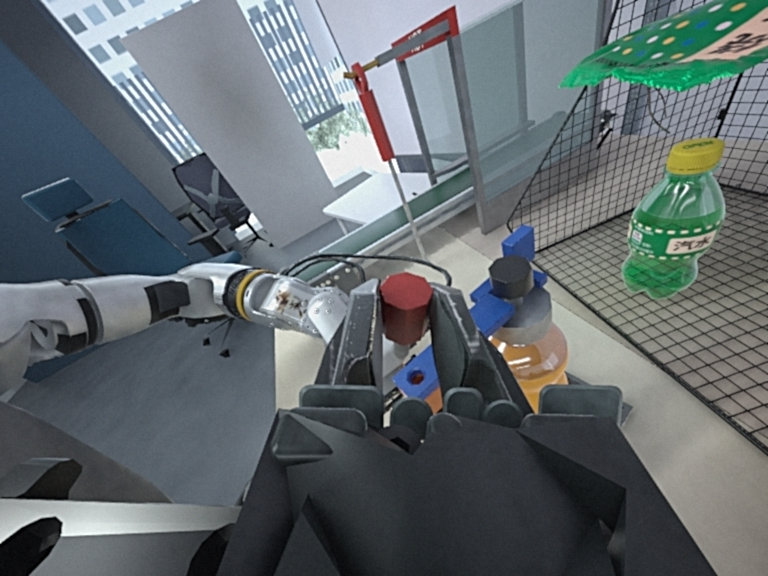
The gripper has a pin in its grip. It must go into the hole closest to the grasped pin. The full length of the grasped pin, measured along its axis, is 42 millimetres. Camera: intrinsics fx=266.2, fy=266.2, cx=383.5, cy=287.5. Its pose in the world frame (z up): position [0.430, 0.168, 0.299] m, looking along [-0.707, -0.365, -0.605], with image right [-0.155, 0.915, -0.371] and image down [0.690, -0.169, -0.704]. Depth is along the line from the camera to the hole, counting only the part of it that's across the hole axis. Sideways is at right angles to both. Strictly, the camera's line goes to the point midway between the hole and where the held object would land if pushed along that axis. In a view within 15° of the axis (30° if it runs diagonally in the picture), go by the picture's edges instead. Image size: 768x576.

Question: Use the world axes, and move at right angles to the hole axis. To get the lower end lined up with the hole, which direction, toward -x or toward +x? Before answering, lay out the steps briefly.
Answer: Move to the right ≈ 1.3 mm, along [-0.54, 0.84, 0.00]
Move away from the viewer ≈ 3.4 mm, along [-0.84, -0.54, 0.00]
x: 1.3 × -0.54 + 3.4 × -0.84 = -3.6 mm
Answer: -x
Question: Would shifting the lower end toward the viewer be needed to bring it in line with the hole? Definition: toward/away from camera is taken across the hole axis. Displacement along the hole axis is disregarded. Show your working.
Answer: Lower end at (400, 356), hole at (416, 376)
Gap along the axis ≈ 24.4 mm
Pushed straight in, it lands at (417, 382)
Its miss has a component of 6.0 px toward the viewer
Scale that way ≈ 1.76 px/mm
Offset = 6.0 / 1.76 = 3.4 mm
Answer: No
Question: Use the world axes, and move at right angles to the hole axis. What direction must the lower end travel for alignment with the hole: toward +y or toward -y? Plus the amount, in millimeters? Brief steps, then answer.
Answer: Move to the right ≈ 1.3 mm, along [-0.54, 0.84, 0.00]
Move away from the viewer ≈ 3.4 mm, along [-0.84, -0.54, 0.00]
y: 1.3 × 0.84 + 3.4 × -0.54 = -0.7 mm
Answer: 0.7 mm -y
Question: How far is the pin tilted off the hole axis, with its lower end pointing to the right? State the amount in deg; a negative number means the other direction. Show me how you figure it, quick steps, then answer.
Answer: Lower end at (400, 356)
30 mm back along its center line: (404, 312)
If it were straight, that would be at (374, 312)
The difference has a component of 25.6 px to the right
At about 2.68 px/mm, that's 25.6 / 2.68 = 9.6 mm
Its top leans asin(9.6 / 30) = 19° that way, so its lower end points to the left
Answer: -19
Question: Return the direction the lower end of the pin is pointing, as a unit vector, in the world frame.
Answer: [0.00, -0.38, -0.93]
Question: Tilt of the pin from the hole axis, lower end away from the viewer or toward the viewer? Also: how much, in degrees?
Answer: 12° away
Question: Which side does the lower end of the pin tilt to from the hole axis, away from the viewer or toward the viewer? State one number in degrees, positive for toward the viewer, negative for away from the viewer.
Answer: -12
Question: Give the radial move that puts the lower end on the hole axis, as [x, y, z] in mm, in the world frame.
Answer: [-3.6, -0.7, 0.0]
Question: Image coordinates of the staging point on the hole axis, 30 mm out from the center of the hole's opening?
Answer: (395, 342)
